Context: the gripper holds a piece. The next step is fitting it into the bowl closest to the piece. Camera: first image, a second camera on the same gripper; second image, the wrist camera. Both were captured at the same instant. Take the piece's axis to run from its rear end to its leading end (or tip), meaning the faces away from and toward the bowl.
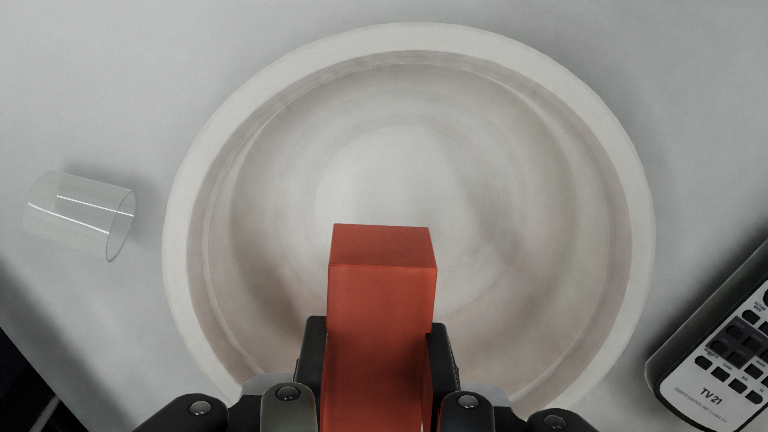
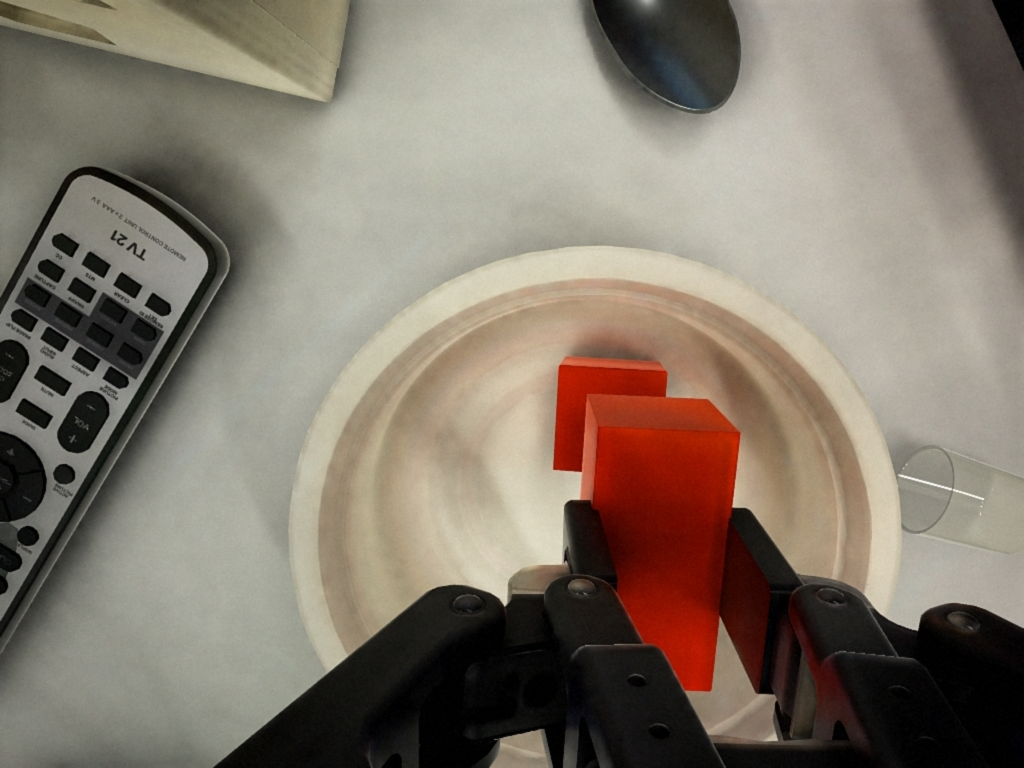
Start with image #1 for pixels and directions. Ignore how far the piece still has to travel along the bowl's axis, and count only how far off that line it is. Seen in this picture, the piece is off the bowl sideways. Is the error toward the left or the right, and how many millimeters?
Toward the left, 12.7 mm
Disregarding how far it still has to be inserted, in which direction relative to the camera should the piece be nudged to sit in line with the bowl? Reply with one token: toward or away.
toward
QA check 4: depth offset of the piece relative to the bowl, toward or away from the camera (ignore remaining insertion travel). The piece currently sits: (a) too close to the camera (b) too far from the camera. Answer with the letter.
b
